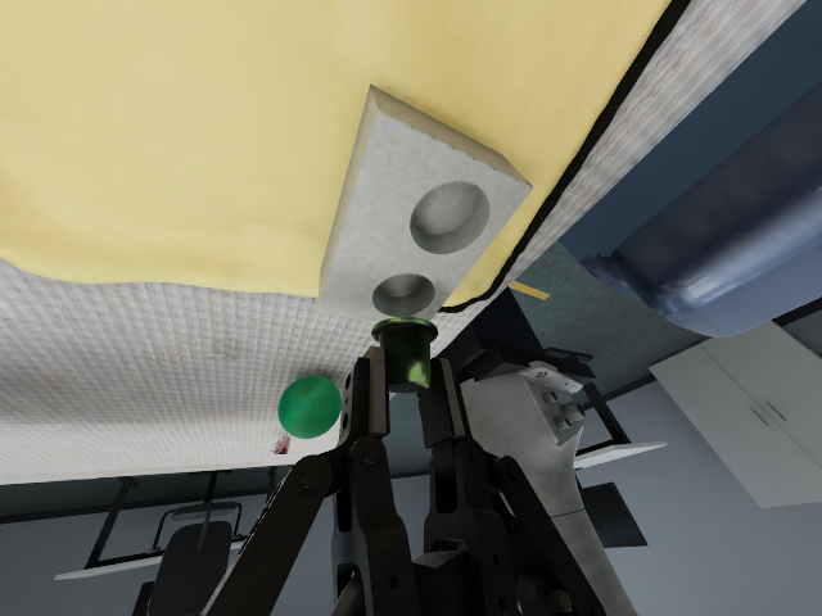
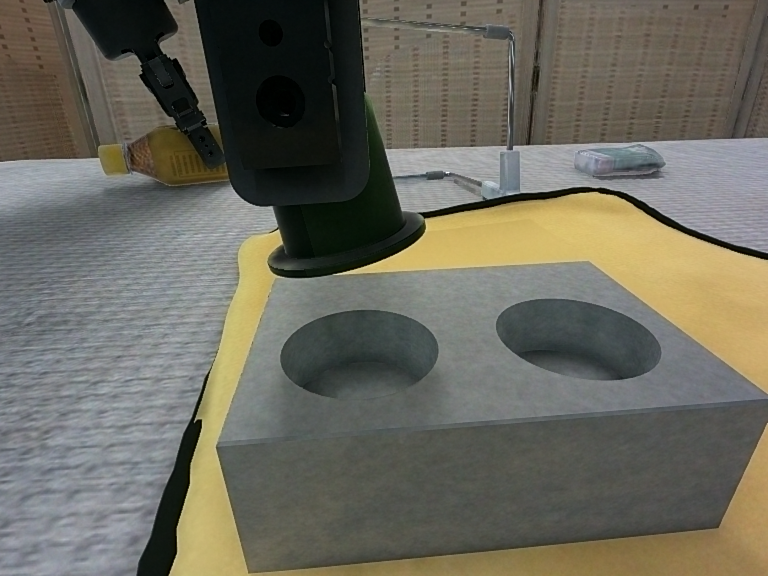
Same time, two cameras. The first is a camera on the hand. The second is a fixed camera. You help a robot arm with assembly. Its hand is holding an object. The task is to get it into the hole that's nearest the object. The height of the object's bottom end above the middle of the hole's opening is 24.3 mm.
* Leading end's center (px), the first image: (404, 332)
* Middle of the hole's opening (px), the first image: (404, 297)
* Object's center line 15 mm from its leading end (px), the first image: (405, 360)
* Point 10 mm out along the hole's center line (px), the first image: (406, 310)
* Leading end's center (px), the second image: (347, 245)
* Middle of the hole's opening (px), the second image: (359, 347)
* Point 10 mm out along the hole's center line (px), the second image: (357, 309)
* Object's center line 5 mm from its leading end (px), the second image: (341, 222)
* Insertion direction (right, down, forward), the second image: [0.02, 0.90, 0.43]
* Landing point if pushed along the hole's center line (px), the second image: (354, 341)
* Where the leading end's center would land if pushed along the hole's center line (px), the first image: (398, 297)
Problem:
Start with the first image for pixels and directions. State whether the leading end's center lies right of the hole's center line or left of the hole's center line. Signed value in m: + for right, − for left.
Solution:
-0.0031
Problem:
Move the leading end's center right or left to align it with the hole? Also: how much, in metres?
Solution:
0.0031 m right
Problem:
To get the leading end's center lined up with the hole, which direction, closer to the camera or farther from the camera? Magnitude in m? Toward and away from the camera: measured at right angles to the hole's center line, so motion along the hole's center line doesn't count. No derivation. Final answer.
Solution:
0.0004 m farther
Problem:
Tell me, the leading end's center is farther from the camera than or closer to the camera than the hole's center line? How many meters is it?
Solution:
0.0004 m closer
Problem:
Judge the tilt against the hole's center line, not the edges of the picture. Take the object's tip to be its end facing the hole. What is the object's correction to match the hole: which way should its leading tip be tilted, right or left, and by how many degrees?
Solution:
Left, 9 degrees
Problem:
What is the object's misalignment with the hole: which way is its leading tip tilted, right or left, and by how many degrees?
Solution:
Right, 9 degrees
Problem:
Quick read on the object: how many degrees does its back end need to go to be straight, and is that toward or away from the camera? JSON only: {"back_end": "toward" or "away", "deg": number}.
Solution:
{"back_end": "toward", "deg": 8}
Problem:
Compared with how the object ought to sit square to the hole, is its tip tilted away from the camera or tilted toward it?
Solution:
Toward it
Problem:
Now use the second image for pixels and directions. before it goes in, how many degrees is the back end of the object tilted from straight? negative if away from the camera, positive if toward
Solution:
-4°
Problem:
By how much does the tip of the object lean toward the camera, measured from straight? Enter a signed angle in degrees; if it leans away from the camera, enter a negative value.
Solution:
4°
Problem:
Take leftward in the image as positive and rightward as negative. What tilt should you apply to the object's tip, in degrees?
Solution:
12°
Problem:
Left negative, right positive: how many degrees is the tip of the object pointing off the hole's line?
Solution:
12°
